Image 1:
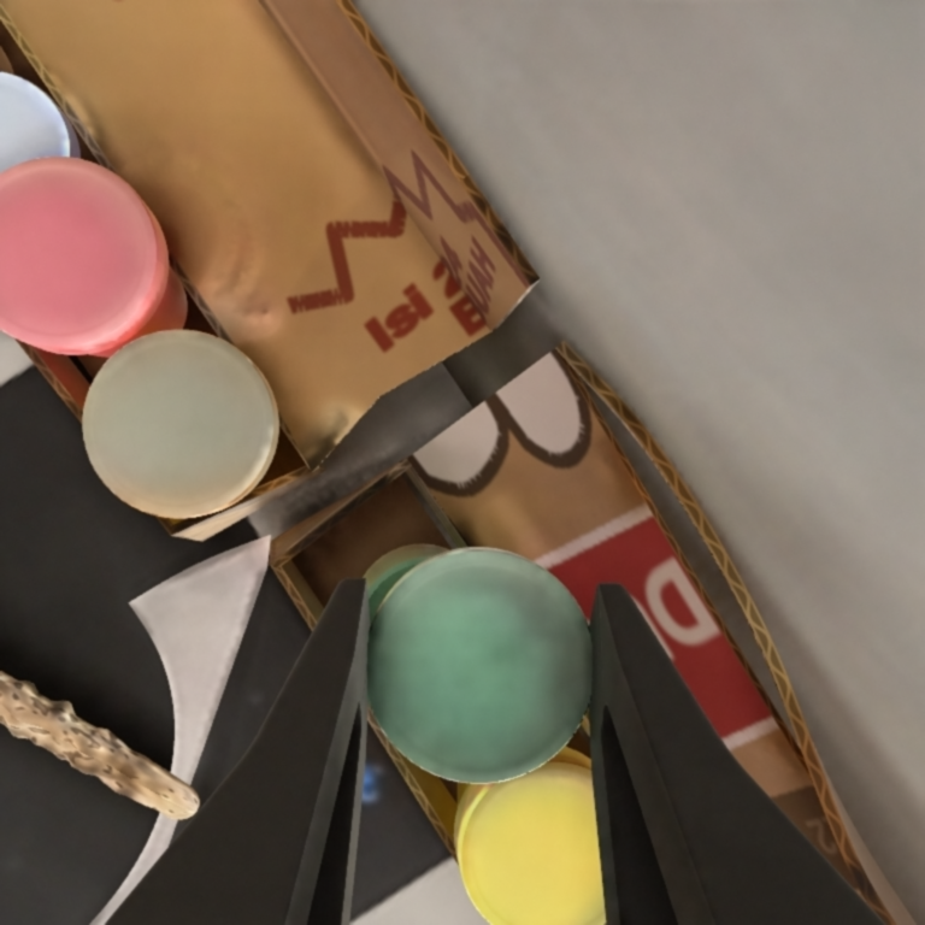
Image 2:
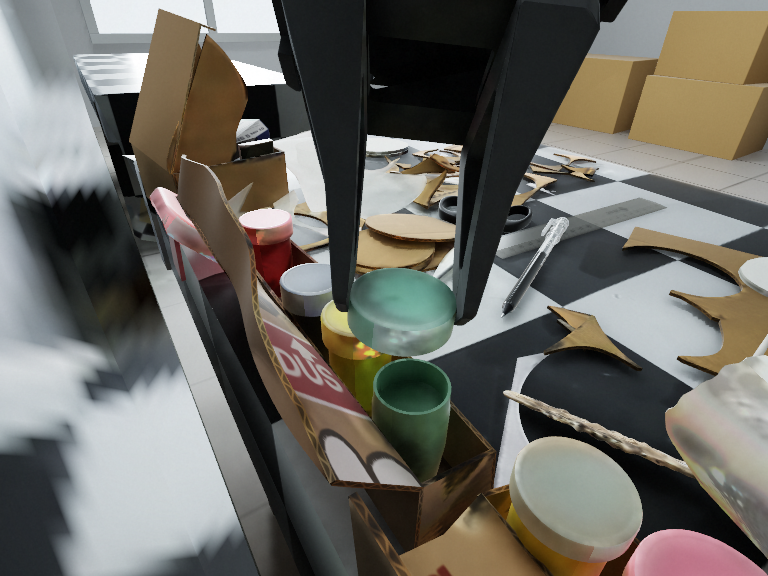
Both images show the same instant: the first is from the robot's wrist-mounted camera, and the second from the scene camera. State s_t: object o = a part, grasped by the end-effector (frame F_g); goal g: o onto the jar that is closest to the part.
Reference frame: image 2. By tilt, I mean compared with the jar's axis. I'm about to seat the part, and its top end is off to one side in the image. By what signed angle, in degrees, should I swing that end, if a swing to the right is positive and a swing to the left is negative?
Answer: -4.4°

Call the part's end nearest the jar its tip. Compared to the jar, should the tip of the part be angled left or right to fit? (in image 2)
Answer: Right.

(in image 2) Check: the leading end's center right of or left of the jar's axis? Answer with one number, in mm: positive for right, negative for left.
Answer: -4.8

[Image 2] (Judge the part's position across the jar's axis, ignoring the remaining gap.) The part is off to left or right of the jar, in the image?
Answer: Left

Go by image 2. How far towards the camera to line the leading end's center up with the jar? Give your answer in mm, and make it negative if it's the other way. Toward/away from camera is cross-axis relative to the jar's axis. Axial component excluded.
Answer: -0.9

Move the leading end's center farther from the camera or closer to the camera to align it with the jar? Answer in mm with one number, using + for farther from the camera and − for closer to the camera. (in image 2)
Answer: +0.9

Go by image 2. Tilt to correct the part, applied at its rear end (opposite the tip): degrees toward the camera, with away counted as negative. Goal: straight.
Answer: -1.7°

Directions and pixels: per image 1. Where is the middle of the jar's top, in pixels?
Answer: (430, 633)

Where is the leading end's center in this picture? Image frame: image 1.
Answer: (477, 656)

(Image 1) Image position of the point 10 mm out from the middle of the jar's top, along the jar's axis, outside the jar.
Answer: (434, 643)

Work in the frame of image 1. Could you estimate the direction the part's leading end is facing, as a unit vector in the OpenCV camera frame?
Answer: [-0.03, 0.05, 1.00]

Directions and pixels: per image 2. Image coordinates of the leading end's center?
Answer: (399, 320)

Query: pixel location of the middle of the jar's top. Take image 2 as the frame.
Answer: (412, 384)

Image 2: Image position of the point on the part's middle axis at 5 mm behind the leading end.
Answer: (401, 306)

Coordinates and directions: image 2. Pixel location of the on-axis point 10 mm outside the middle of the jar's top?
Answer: (413, 361)

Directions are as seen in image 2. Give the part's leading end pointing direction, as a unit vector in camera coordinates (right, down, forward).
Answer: [-0.09, 0.82, 0.56]

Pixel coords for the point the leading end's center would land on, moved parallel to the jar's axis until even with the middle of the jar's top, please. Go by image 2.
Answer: (397, 385)

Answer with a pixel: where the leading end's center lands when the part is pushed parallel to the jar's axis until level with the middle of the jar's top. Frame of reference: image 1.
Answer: (459, 628)

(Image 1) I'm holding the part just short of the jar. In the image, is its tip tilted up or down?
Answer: Down

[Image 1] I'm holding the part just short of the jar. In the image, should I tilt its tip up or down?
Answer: Up
